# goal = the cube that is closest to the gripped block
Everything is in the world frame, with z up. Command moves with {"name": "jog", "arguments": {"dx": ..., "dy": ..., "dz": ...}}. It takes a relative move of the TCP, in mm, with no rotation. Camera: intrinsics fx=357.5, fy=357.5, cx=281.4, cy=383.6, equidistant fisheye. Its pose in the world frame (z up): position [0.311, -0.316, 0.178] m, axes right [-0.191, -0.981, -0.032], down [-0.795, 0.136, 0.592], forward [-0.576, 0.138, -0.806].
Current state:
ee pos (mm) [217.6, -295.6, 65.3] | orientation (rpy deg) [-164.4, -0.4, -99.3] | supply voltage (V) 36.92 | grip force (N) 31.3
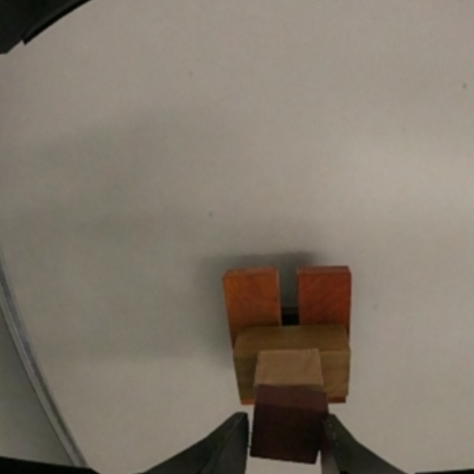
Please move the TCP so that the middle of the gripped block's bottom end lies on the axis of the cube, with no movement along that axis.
{"name": "jog", "arguments": {"dx": -0.1, "dy": -0.6, "dz": 0.0}}

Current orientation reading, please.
[-164.4, -0.4, -99.3]

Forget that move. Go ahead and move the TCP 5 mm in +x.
{"name": "jog", "arguments": {"dx": 5.0, "dy": 0.0, "dz": 0.0}}
